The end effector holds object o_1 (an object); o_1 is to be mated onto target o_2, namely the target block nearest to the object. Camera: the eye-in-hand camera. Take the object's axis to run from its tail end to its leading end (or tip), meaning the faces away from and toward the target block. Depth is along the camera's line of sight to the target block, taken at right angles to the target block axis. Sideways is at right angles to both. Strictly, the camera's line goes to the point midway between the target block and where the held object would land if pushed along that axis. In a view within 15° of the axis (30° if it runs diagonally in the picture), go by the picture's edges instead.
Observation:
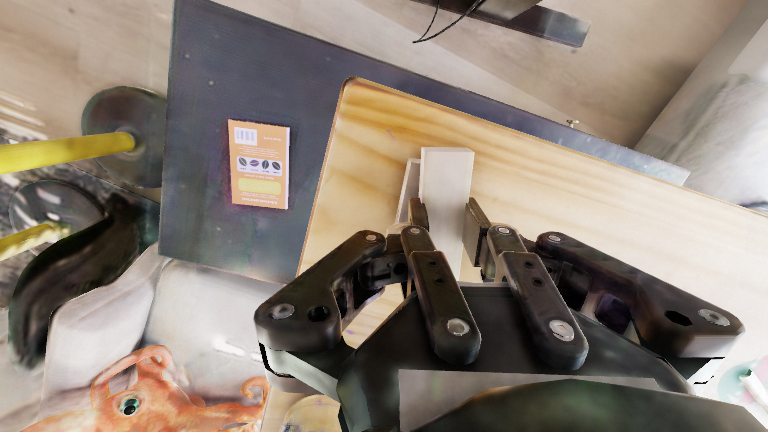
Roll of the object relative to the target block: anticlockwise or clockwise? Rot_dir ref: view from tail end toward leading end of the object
anticlockwise
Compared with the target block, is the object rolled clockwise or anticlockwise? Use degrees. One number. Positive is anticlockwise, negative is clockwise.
9.3
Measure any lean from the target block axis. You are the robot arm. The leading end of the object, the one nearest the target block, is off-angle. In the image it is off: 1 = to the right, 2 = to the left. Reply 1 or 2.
1
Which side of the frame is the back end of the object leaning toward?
Left
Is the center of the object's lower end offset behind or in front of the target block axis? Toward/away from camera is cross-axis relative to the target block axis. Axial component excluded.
in front
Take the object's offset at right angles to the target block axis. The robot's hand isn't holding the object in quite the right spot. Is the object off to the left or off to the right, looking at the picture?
It's off to the right.
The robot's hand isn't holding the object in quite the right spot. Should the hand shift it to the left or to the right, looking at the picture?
It should shift it to the left.
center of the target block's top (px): [418, 227]
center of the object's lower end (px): [438, 212]
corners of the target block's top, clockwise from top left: [410, 161], [455, 169], [424, 284], [385, 278]
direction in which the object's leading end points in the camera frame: [0.01, -0.36, 0.93]
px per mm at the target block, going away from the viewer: 1.5
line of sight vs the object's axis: 22.7°
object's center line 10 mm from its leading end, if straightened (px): [442, 219]
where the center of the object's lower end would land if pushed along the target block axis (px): [438, 212]
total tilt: 2.0°
